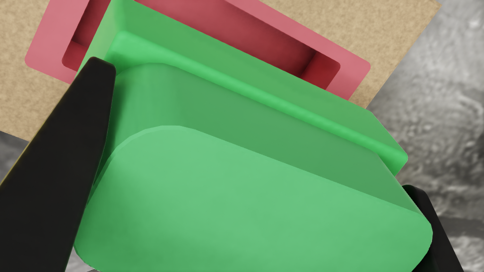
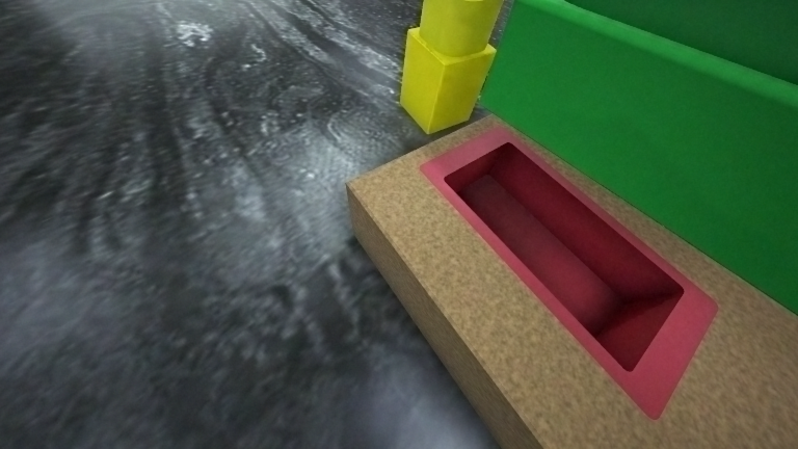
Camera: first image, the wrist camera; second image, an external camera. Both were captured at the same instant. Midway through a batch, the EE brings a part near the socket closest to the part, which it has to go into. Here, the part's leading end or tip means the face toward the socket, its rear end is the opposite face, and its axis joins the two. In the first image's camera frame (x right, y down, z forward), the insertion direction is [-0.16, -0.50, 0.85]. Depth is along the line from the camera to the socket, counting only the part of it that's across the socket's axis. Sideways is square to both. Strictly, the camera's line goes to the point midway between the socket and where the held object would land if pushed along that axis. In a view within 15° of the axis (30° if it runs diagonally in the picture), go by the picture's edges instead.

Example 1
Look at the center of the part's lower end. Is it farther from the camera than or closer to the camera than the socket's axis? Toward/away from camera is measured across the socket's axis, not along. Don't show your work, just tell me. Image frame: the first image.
Farther
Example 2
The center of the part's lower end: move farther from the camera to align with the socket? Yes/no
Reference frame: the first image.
No
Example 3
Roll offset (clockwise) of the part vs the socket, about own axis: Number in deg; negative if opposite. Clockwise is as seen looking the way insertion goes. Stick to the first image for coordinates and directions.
-1
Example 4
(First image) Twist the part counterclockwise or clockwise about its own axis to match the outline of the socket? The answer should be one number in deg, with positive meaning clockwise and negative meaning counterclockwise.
1
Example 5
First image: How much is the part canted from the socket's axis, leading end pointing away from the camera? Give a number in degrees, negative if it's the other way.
-3
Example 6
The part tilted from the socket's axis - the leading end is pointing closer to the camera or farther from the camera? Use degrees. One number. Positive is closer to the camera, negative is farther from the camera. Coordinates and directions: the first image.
3
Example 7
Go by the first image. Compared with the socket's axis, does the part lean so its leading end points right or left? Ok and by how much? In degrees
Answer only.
3 deg left
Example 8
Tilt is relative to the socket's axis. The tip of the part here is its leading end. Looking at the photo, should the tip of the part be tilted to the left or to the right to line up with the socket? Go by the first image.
To the right.
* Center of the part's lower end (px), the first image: (223, 120)
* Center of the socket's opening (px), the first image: (207, 64)
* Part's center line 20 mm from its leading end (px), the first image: (244, 175)
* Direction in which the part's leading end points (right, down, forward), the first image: [-0.23, -0.53, 0.82]
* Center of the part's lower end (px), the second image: (650, 157)
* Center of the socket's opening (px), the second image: (554, 230)
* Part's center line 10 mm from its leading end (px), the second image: (710, 109)
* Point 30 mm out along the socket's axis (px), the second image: (665, 155)
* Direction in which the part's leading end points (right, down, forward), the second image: [-0.05, 0.54, 0.84]
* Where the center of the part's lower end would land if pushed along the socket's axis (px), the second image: (554, 225)
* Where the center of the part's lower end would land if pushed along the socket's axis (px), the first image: (209, 69)
